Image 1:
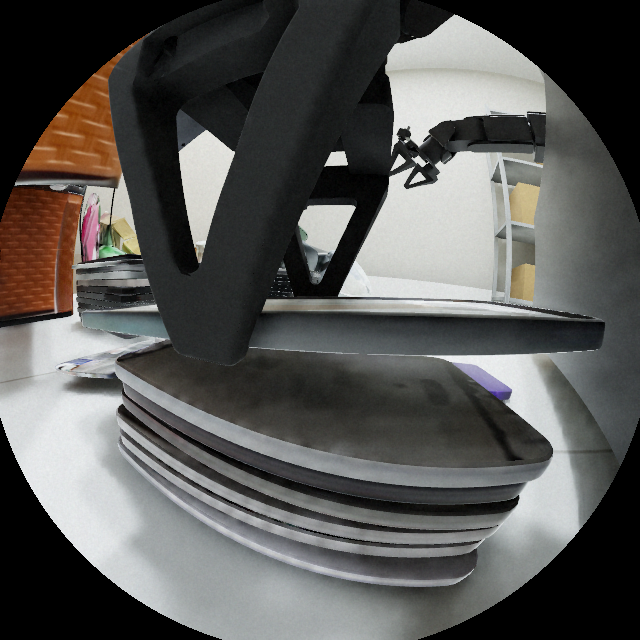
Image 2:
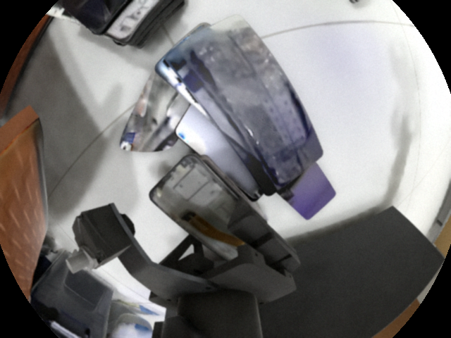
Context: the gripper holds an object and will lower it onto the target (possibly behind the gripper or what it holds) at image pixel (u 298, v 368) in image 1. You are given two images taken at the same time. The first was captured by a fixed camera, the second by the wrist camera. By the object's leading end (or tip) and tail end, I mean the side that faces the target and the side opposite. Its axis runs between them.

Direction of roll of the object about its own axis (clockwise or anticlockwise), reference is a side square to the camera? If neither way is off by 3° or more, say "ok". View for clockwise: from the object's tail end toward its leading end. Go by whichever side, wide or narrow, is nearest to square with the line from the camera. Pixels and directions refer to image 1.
Clockwise
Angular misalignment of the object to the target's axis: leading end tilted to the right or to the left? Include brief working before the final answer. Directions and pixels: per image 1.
Leading end at (294, 318)
10 mm back along its center line: (293, 287)
If it were straight, that would be at (296, 287)
The difference has a component of 2.8 px to the left
At about 3.15 px/mm, that's 2.8 / 3.15 = 0.9 mm
Its tail end leans asin(0.9 / 10) = 5° that way, so its leading end points to the right
Answer: Right
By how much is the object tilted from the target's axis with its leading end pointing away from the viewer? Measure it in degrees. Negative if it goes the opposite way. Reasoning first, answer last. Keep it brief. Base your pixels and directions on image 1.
If it were straight, the object would be seen about 81° from end-on
It's seen about 83° from end-on
Its tail end leans 83 - 81 = 2° away from the viewer, so its leading end points toward the viewer
Answer: -2
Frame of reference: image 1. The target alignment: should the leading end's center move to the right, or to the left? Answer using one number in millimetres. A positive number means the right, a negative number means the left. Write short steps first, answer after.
Leading end at (294, 318), target at (298, 368)
Gap along the axis ≈ 15.6 mm
Pushed straight on, it lands at (291, 364)
Its miss has a component of 7.8 px to the left
Scale that way ≈ 3.04 px/mm
Offset = 7.8 / 3.04 = 2.6 mm
Answer: 2.6
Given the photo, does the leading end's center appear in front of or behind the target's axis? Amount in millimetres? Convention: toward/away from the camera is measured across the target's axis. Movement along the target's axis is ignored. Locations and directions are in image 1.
3.4 mm behind
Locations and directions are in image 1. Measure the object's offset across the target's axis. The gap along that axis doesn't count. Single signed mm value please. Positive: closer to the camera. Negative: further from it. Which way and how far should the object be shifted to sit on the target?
3.4
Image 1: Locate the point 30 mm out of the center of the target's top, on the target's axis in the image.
(305, 273)
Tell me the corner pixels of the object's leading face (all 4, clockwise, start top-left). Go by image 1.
(77, 326), (192, 308), (484, 312), (615, 349)
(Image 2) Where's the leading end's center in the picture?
(219, 222)
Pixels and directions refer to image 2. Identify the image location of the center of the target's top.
(219, 216)
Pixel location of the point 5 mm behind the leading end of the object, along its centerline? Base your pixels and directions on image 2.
(219, 225)
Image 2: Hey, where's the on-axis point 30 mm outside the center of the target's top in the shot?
(220, 233)
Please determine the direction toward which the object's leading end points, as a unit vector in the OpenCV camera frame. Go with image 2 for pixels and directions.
[0.02, -0.34, 0.94]
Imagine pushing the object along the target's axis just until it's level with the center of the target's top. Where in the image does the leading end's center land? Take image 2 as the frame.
(219, 214)
